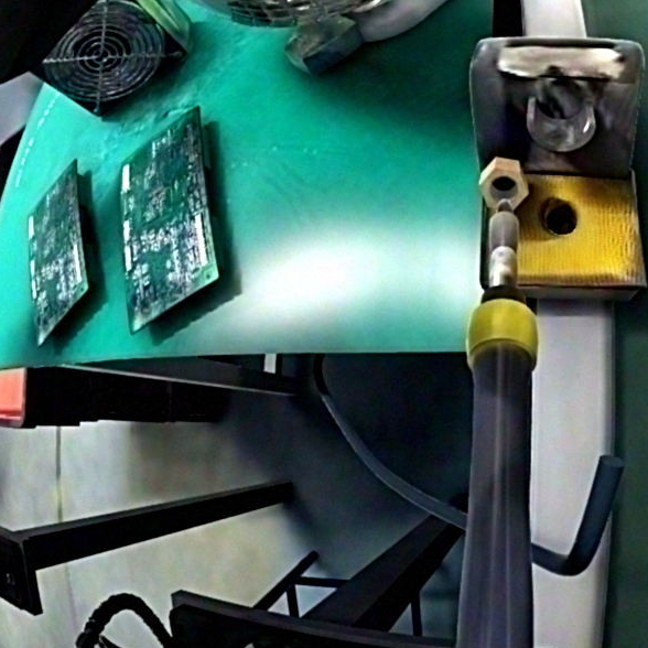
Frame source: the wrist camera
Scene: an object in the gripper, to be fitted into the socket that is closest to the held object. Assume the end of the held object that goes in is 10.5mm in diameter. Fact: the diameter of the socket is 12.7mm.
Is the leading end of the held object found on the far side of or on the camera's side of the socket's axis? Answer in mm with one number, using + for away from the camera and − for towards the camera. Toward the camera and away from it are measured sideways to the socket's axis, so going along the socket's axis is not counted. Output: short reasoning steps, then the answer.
Leading end at (504, 200), socket at (503, 189)
Gap along the axis ≈ 26.5 mm
Pushed straight in, it lands at (504, 184)
Its miss has a component of 5.4 px towards the camera
Scale that way ≈ 2.1 px/mm
Offset = 5.4 / 2.1 = 2.6 mm
Final answer: -2.6
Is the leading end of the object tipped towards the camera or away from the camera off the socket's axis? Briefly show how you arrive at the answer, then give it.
Leading end at (504, 200)
50 mm back along its center line: (503, 280)
If it were straight, that would be at (503, 247)
The difference has a component of 34.9 px away from the camera
At about 2.9 px/mm, that's 34.9 / 2.9 = 12.0 mm
Its tail end leans asin(12.0 / 50) = 14° that way, so its leading end points towards the camera
Final answer: towards
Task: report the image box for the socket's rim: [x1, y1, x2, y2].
[489, 176, 518, 202]
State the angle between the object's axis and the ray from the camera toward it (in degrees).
31
